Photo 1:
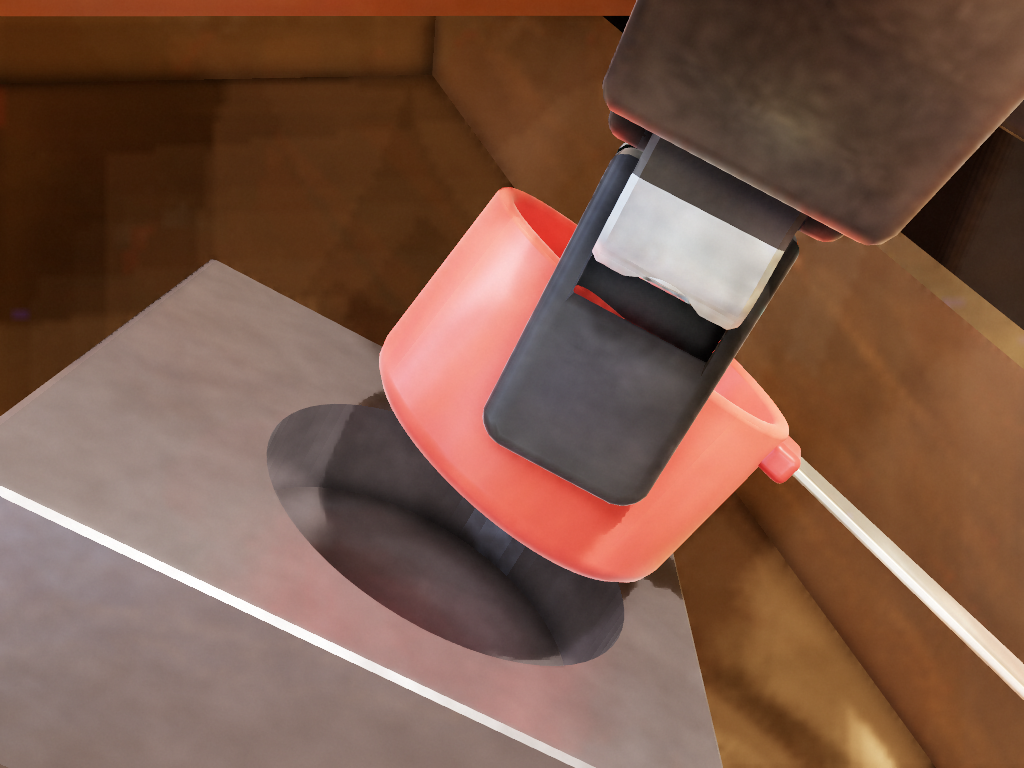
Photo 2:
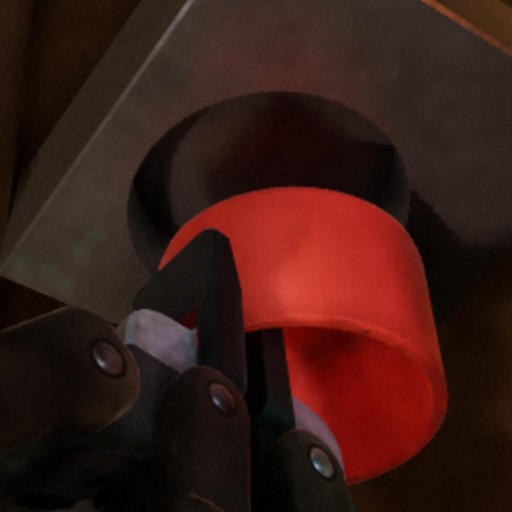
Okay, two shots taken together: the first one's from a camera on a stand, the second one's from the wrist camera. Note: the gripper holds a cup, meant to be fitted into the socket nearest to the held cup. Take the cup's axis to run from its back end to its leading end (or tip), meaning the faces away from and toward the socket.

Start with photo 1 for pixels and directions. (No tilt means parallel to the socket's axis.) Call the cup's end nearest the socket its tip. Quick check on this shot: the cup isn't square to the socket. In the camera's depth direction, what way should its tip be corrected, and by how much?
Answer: Away from the camera, 3°
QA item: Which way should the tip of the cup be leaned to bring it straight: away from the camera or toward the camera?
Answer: The tip should be leaned 3° away from the camera.
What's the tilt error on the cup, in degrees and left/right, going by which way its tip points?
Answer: 9° left
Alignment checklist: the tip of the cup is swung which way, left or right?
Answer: left
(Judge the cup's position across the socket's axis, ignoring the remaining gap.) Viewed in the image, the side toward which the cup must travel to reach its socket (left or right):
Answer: Left
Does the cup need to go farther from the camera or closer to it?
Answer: Closer to the camera, by 7 mm.
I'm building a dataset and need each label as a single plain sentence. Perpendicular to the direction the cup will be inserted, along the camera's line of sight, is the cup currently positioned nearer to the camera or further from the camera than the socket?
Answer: It is positioned further from the camera.
